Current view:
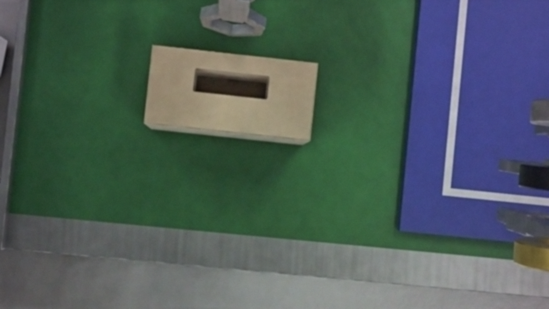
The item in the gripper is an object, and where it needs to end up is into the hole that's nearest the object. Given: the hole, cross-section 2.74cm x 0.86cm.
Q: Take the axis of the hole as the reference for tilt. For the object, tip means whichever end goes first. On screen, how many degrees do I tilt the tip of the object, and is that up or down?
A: 6.4°, up
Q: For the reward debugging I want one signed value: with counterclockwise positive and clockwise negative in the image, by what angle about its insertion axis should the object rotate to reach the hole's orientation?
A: 2.7°
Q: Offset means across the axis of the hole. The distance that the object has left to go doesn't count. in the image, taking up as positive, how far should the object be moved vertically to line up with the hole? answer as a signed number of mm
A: -19 mm
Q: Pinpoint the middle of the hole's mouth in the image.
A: (231, 83)
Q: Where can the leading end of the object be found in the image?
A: (232, 31)
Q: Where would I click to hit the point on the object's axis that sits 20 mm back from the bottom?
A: (233, 14)
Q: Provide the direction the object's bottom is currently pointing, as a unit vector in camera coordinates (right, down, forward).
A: [-0.08, 0.15, 0.99]
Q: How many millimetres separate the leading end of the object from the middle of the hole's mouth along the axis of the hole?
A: Hard to tell when looking along the axis: roughly 0 to 11 mm. A side view would settle it.
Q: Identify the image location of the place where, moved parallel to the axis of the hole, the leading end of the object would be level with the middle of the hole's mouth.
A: (232, 32)
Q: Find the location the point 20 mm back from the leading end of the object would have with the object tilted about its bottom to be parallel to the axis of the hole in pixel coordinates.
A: (232, 20)
